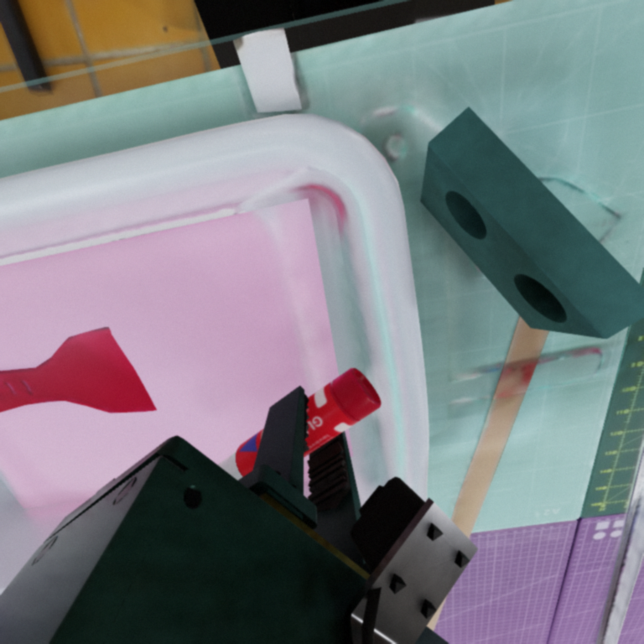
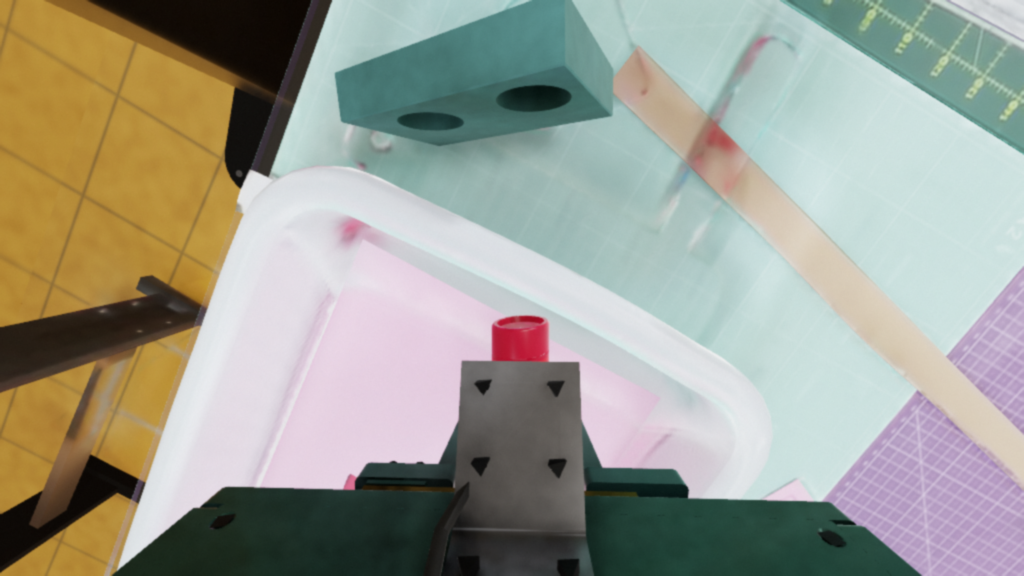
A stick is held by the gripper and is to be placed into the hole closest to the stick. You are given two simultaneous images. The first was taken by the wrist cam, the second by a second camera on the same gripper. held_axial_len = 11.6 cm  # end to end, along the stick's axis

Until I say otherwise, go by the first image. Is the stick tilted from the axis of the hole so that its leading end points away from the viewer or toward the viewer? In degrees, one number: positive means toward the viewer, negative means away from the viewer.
-3
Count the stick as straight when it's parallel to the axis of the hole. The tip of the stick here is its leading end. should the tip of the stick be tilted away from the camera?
no
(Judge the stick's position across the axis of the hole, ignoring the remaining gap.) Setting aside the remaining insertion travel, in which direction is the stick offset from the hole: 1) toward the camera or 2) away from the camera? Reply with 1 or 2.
2
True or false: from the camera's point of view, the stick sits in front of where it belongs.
False
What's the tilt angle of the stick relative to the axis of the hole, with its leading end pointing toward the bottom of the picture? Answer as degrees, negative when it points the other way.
-2
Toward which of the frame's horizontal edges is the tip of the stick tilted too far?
Toward the top edge
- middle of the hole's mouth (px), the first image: (538, 298)
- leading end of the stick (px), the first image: (366, 385)
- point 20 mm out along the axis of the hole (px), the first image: (499, 323)
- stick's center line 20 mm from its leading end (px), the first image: (340, 406)
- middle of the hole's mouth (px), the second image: (533, 99)
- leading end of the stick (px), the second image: (520, 321)
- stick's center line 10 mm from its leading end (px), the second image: (521, 341)
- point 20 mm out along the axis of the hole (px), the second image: (535, 153)
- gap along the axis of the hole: 93.5 mm
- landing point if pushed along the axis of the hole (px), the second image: (512, 107)
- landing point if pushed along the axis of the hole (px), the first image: (519, 280)
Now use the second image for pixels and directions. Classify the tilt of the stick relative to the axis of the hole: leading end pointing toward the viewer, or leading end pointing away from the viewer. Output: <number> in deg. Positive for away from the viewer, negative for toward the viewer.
4
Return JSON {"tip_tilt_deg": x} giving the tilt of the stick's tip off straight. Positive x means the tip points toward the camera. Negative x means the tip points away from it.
{"tip_tilt_deg": -4}
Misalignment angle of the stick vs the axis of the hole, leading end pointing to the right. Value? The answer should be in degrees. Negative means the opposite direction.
0
